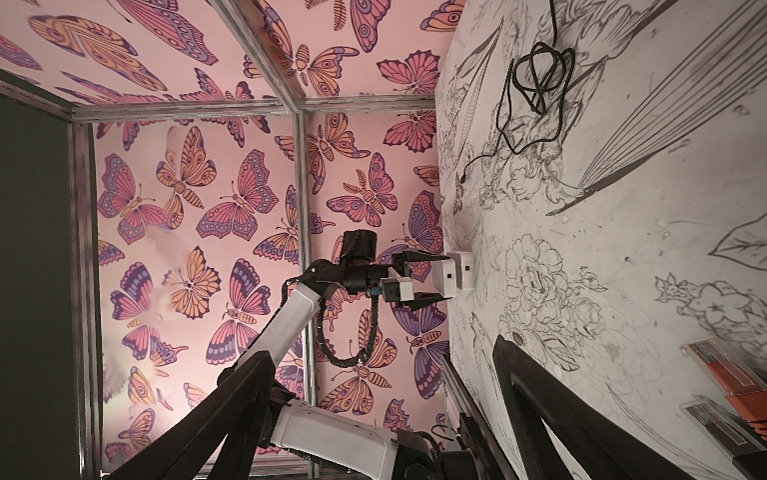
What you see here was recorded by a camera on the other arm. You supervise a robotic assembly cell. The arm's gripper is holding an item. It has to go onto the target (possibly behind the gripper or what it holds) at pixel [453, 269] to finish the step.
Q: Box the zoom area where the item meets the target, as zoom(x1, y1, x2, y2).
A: zoom(400, 220, 500, 320)
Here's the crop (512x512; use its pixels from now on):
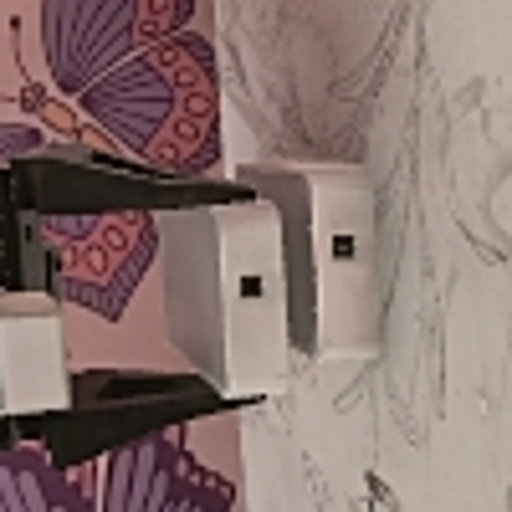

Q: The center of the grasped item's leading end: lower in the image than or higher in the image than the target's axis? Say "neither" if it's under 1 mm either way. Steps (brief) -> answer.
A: Leading end at (246, 279), target at (272, 253)
Gap along the axis ≈ 9.4 mm
Pushed straight on, it lands at (270, 278)
Its miss has a component of 25.5 px down in the image
Scale that way ≈ 2.65 px/mm
Offset = 25.5 / 2.65 = 9.6 mm
Answer: lower

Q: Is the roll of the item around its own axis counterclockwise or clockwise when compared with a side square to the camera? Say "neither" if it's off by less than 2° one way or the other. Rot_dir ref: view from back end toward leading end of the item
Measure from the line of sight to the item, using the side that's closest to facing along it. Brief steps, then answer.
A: Across its leading end, its midline runs from (240, 193) to (252, 366)
Square to the camera, that would run from (236, 193) to (256, 368)
So it's rolled about 9° clockwise
Answer: clockwise

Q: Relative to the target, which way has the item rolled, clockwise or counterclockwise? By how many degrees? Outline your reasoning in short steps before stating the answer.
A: Across its leading end, its midline runs from (240, 193) to (252, 366)
Matched to the target, that would run from (239, 193) to (253, 367)
So it's rolled about 2° clockwise
Answer: clockwise, 2°
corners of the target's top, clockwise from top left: (231, 162), (310, 166), (322, 366), (241, 323)
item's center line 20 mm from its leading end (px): (194, 283)
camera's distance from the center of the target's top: 48.9 cm
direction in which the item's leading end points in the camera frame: [1.00, -0.07, 0.02]
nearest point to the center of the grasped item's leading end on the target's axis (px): (247, 254)
